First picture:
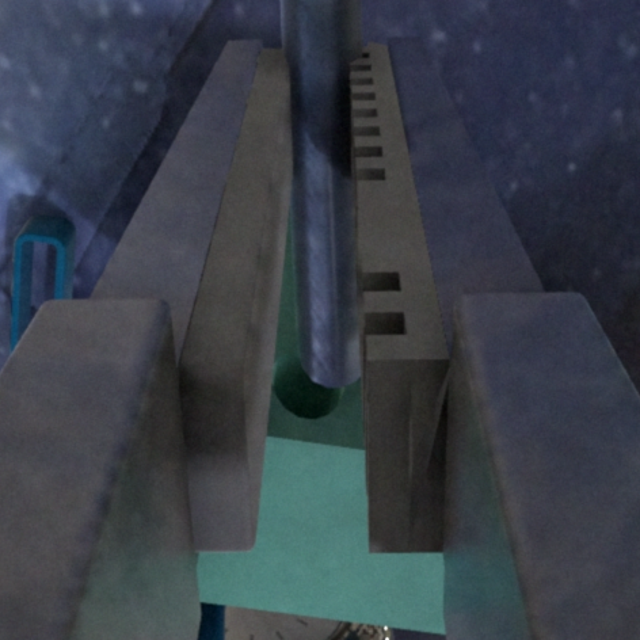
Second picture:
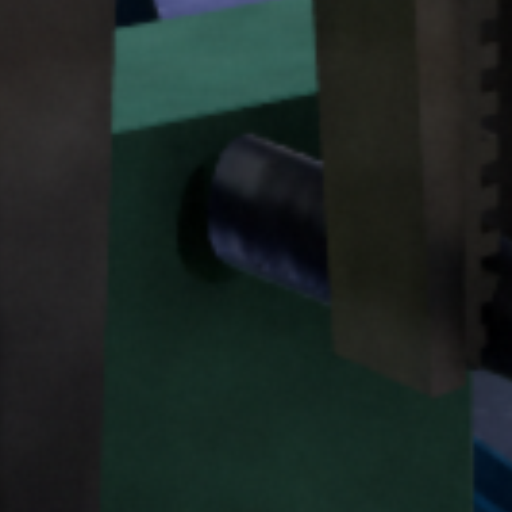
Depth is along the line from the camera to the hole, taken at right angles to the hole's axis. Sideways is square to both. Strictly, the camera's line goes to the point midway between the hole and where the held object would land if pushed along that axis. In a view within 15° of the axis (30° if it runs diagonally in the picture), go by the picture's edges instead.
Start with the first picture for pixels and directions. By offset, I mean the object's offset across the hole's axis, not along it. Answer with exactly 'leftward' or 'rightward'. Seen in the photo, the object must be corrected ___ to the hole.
leftward

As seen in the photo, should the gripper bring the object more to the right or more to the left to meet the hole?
It should bring it more to the left.

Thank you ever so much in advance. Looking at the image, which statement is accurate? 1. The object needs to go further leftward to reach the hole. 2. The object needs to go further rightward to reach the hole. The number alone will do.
1

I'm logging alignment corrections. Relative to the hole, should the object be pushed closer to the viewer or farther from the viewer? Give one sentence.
It should be pushed farther from the viewer.

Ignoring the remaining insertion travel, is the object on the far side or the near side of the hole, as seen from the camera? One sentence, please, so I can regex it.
It is on the near side.

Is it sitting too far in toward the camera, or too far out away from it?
Too far in toward the camera

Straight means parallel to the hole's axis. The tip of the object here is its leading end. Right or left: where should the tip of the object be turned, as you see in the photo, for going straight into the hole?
left

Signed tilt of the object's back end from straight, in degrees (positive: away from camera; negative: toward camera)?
-2°
